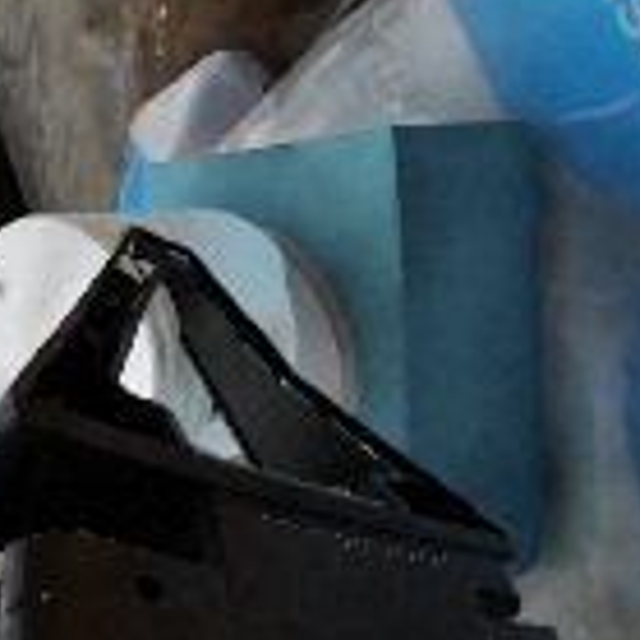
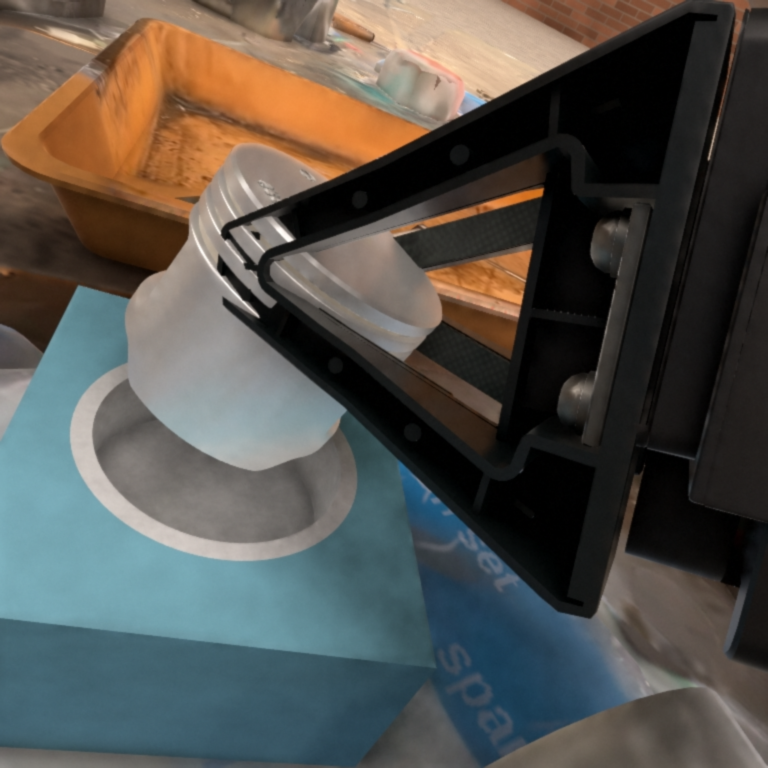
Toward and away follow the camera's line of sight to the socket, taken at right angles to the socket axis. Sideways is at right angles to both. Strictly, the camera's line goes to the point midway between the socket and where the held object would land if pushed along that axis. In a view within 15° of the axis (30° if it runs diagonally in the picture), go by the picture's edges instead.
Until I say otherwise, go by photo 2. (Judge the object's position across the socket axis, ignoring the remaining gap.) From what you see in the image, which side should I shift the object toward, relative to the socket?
The right
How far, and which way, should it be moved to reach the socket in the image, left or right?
5 mm right
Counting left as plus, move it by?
-5 mm
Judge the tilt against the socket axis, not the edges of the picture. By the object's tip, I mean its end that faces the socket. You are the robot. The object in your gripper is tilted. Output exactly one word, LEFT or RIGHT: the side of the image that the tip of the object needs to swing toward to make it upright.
RIGHT
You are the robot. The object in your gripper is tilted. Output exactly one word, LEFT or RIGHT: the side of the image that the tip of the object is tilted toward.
LEFT
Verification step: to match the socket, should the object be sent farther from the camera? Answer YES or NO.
NO
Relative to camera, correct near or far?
Near
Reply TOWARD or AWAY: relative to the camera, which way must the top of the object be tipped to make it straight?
TOWARD
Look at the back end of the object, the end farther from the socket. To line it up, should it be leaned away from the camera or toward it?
Toward it
